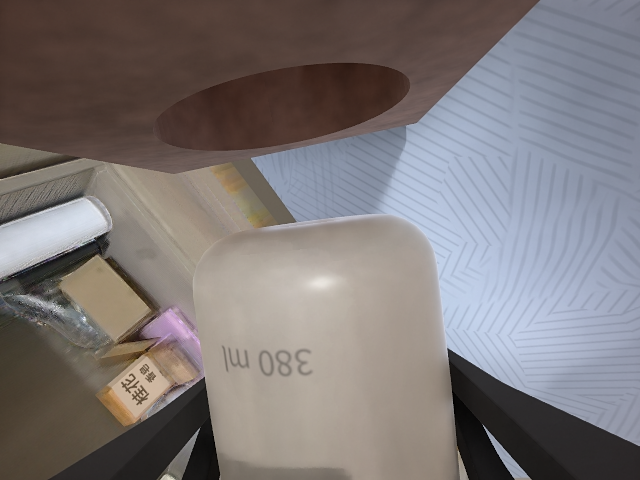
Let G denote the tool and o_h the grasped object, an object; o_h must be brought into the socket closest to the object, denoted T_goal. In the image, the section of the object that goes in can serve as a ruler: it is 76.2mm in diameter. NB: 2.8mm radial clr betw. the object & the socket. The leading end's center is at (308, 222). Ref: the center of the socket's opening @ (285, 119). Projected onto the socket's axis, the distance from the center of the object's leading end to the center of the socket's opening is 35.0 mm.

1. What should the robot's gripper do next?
Tilt the object's back end 3.8° right, pivoting on its leading end. Shift the object 7.8 mm to the far side. Then push it straight in.
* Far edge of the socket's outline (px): (290, 143)
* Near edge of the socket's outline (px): (275, 69)
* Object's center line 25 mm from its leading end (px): (318, 298)
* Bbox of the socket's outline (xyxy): [153, 63, 410, 150]
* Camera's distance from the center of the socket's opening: 12.1 cm
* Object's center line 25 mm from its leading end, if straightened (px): (323, 297)
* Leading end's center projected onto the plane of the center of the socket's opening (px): (286, 112)
